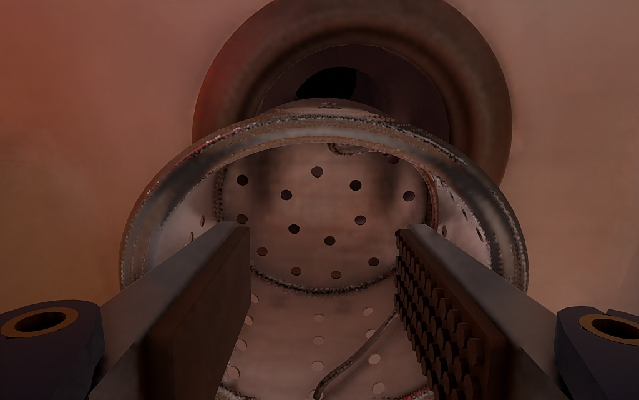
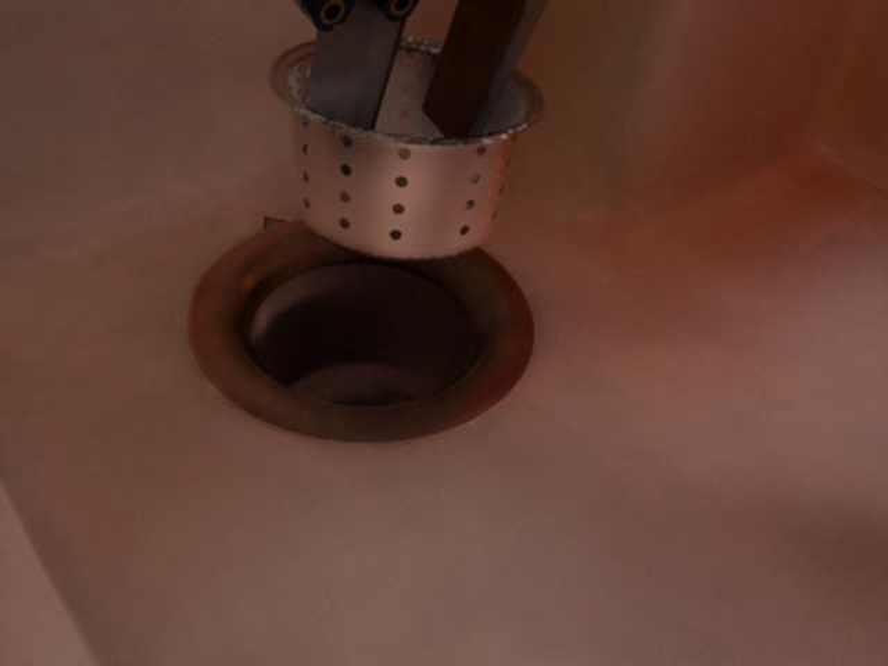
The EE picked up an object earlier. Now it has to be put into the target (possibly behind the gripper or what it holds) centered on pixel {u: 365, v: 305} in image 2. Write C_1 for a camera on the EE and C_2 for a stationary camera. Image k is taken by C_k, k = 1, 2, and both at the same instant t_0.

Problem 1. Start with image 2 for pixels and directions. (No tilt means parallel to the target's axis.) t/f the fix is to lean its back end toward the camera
true

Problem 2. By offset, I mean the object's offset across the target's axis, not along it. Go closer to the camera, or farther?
Closer.

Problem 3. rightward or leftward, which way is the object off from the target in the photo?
rightward

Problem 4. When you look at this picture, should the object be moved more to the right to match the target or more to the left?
left
